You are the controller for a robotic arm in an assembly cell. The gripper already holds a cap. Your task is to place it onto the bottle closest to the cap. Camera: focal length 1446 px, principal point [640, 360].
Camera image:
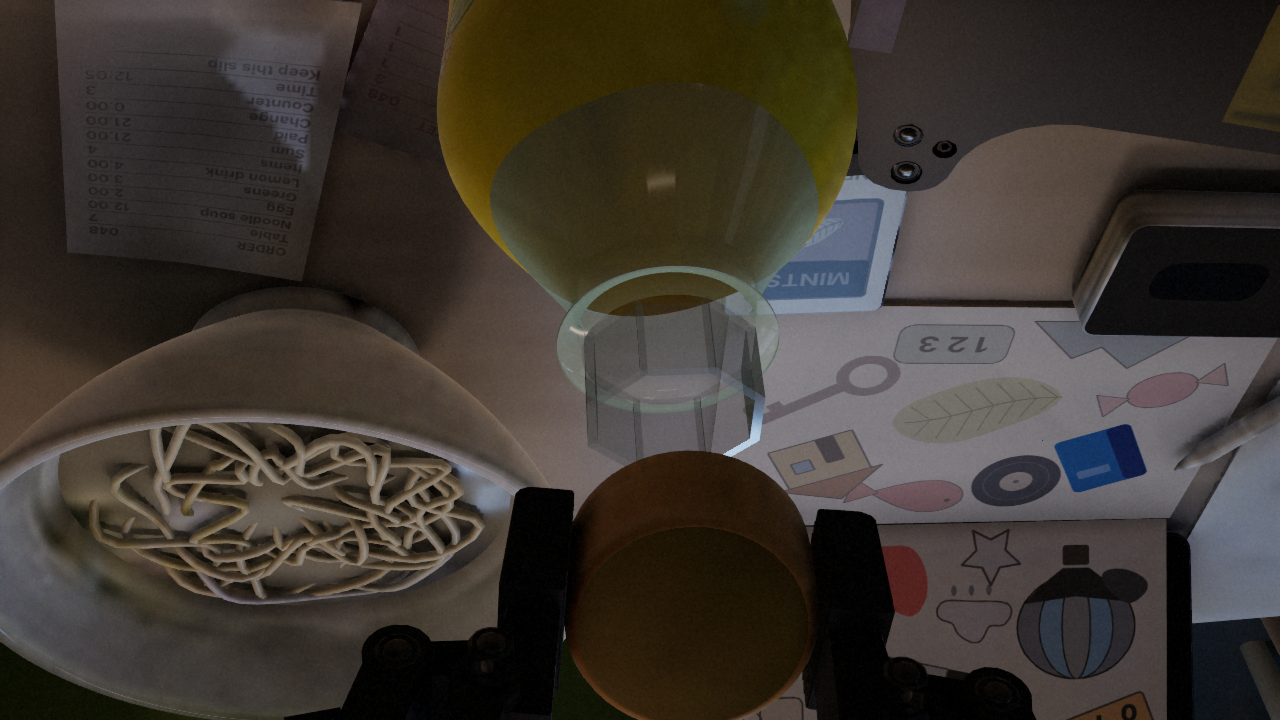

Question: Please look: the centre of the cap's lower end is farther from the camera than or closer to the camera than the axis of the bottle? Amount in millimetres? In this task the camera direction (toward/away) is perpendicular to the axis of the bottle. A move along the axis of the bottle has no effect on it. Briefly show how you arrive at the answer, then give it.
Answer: Leading end at [687, 558], bottle at [675, 422]
Gap along the axis ≈ 21.4 mm
Pushed straight on, it lands at [675, 424]
Its miss has a component of 1.4 px farther from the camera
Scale that way ≈ 4.24 px/mm
Offset = 1.4 / 4.24 = 0.3 mm
Final answer: 0.3 mm farther

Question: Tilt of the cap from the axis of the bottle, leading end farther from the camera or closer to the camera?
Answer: farther

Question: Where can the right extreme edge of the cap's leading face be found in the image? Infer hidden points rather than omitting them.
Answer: [809, 548]

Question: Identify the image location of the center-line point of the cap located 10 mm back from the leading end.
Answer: [690, 600]

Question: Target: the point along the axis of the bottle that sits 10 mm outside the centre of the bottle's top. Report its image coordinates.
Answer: [680, 483]

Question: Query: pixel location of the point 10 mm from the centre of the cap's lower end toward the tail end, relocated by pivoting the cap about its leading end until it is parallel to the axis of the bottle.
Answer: [693, 628]

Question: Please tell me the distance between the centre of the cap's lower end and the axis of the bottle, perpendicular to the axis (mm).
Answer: 0.3
